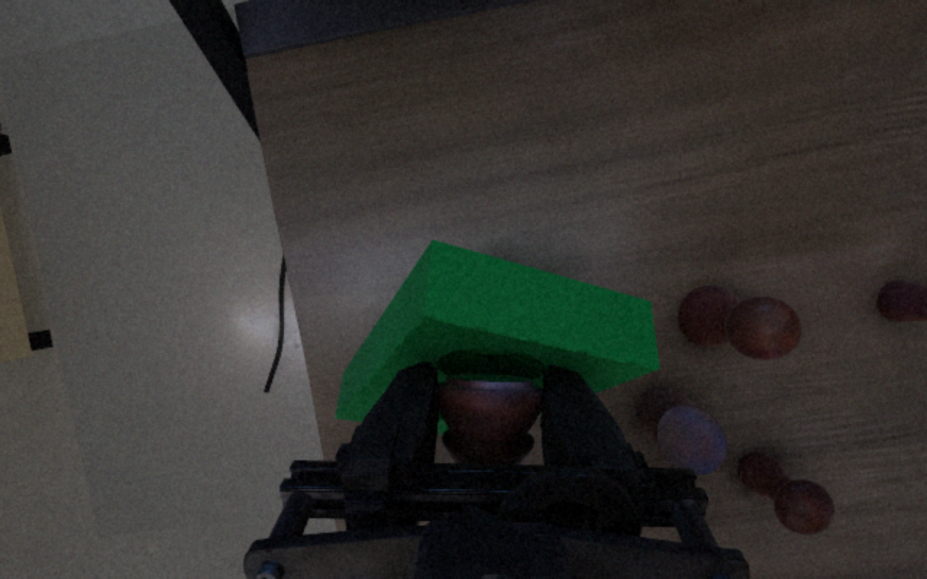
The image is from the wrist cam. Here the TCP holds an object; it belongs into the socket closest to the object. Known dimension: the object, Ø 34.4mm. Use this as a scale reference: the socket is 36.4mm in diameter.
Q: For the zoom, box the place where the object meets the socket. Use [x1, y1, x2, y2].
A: [390, 300, 590, 500]
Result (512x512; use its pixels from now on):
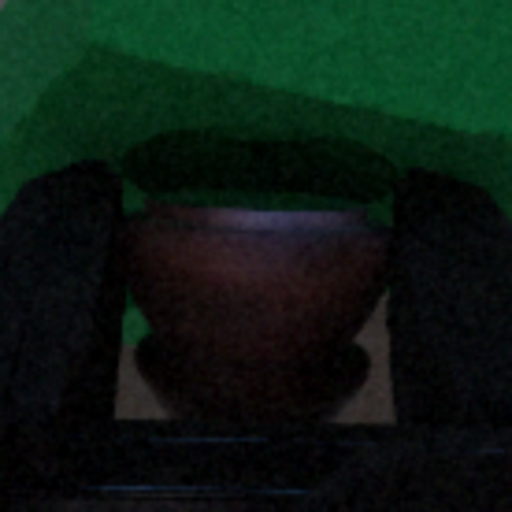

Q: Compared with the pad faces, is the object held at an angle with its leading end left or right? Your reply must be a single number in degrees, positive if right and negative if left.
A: 1

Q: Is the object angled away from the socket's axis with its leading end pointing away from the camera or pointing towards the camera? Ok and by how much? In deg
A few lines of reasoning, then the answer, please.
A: If it were straight, the object would be seen about 72° from end-on
It's seen about 95° from end-on
Its rear end leans 95 - 72 = 23° away from the camera, so its leading end points towards the camera
Answer: 23° towards

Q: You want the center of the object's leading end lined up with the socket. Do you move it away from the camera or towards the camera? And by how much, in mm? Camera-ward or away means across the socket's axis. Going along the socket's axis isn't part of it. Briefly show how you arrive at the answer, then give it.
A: Leading end at (256, 199), socket at (257, 175)
Gap along the axis ≈ 5.9 mm
Pushed straight in, it lands at (257, 153)
Its miss has a component of 21.6 px towards the camera
Scale that way ≈ 2.62 px/mm
Offset = 21.6 / 2.62 = 8.2 mm
Answer: 8.2 mm away

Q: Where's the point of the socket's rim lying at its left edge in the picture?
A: (119, 169)

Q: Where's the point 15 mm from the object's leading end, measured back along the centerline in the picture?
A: (252, 324)

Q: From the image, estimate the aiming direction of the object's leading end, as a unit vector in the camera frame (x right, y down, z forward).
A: [0.03, -0.99, 0.10]

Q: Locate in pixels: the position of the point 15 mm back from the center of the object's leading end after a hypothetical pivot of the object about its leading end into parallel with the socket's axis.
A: (251, 323)

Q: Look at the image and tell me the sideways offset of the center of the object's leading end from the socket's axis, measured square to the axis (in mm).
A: 8.3

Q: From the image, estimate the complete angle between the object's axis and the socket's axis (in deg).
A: 23
